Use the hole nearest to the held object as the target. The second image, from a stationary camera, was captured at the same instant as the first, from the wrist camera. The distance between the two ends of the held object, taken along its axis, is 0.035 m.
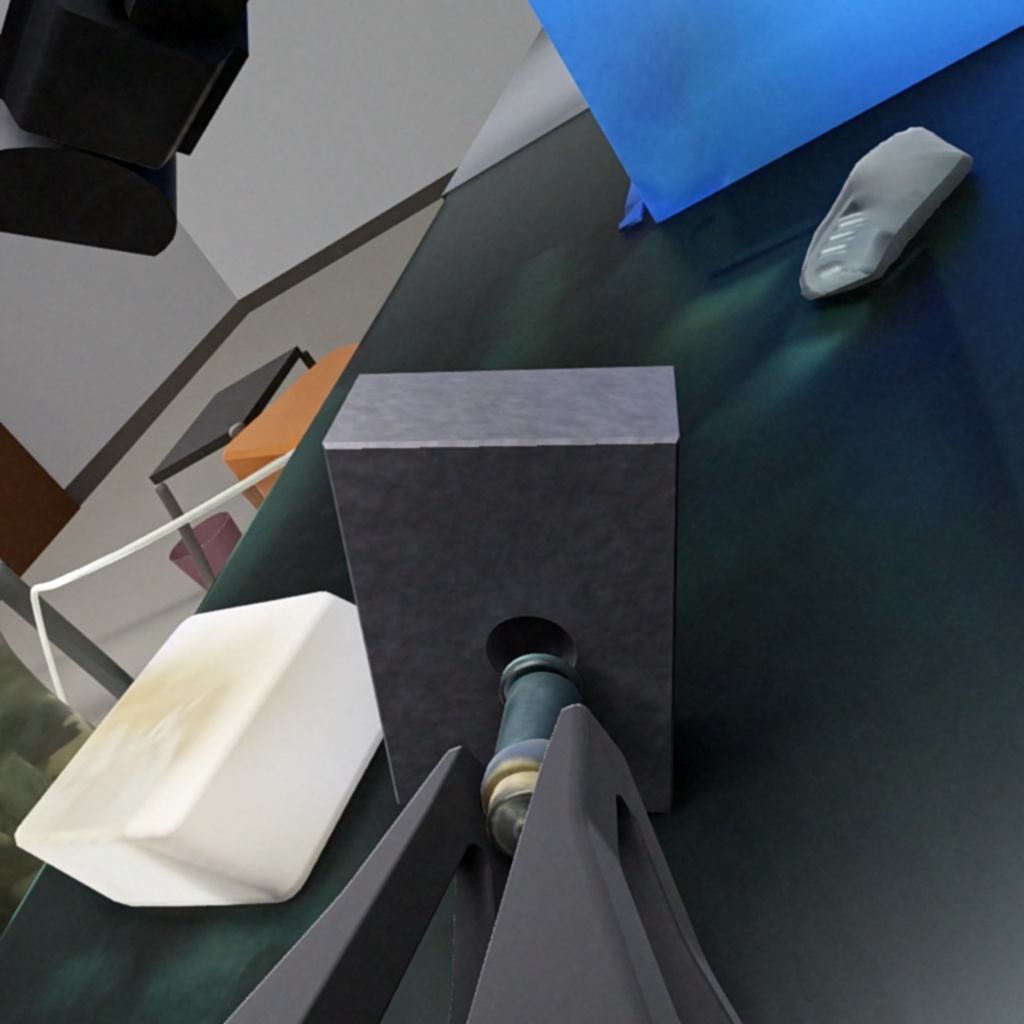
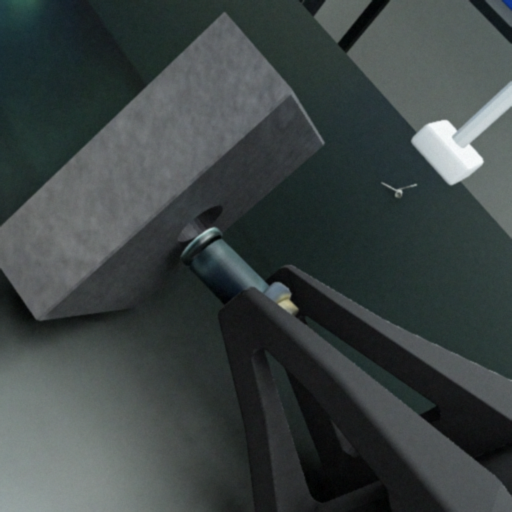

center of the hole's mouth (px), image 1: (531,651)
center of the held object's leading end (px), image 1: (541,685)
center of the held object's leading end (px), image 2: (198,243)
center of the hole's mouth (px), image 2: (200,224)
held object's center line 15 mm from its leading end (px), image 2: (232,281)
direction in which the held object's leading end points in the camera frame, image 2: [-0.67, -0.72, 0.18]
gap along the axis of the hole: 3.5 mm
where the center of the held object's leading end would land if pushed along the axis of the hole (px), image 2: (191,234)
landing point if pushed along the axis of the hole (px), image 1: (543,671)
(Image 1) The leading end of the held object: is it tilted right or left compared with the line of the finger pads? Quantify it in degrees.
left, 1°
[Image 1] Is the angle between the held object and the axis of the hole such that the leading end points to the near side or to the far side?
far side
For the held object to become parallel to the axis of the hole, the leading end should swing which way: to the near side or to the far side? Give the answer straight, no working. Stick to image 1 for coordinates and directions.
near side
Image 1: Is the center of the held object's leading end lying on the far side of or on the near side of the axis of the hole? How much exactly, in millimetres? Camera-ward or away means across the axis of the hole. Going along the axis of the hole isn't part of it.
far side, 4.3 mm
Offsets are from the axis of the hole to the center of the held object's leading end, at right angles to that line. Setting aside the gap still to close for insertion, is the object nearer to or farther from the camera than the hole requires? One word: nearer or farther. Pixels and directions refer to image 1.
farther
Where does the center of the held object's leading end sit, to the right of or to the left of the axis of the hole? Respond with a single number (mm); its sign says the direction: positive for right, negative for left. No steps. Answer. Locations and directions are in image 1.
+2.5
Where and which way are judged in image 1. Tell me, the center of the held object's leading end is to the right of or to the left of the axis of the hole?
right
